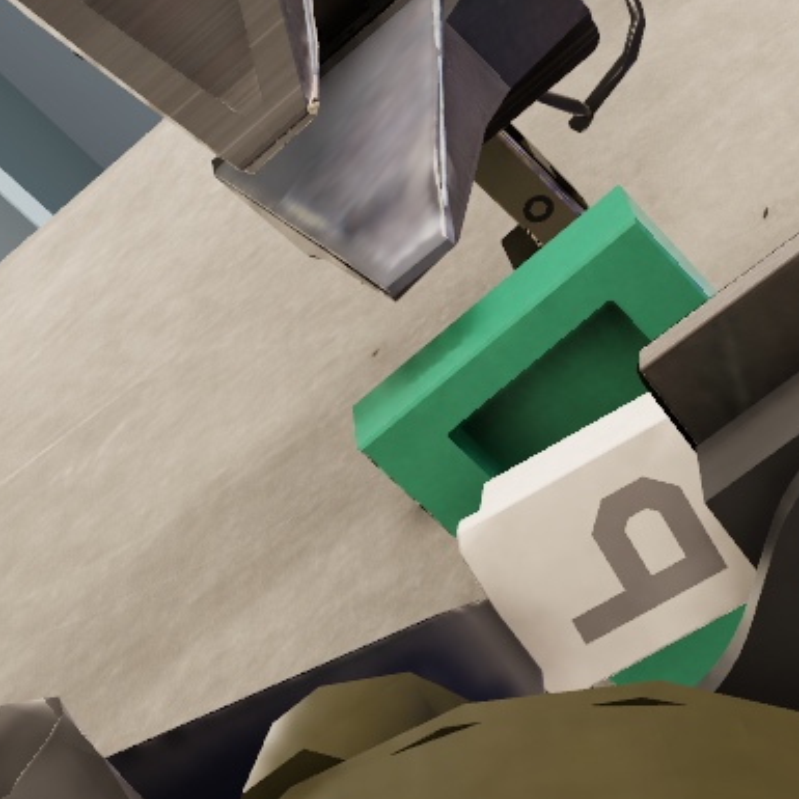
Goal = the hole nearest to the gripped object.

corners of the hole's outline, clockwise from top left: (445, 434), (610, 298), (735, 429), (575, 558)
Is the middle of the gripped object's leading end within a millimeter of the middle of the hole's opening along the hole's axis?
no
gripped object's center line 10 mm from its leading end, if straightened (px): (641, 568)
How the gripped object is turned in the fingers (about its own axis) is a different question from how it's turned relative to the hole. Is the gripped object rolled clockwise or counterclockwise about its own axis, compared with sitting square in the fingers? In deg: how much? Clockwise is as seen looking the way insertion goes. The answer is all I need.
7° clockwise
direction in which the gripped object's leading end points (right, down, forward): [0.01, -0.15, 0.99]
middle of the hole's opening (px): (592, 432)
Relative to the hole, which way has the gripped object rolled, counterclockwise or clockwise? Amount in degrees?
10° clockwise
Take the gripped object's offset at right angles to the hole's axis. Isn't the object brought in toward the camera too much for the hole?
Yes
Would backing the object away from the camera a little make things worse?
No
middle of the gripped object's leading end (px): (623, 516)
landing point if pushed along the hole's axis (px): (584, 408)
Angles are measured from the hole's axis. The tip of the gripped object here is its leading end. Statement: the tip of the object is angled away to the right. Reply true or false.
true
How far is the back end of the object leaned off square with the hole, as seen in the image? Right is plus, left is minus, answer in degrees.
-5°
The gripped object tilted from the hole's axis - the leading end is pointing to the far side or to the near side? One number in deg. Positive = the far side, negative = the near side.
15
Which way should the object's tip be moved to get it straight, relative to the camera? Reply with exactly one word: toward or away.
toward
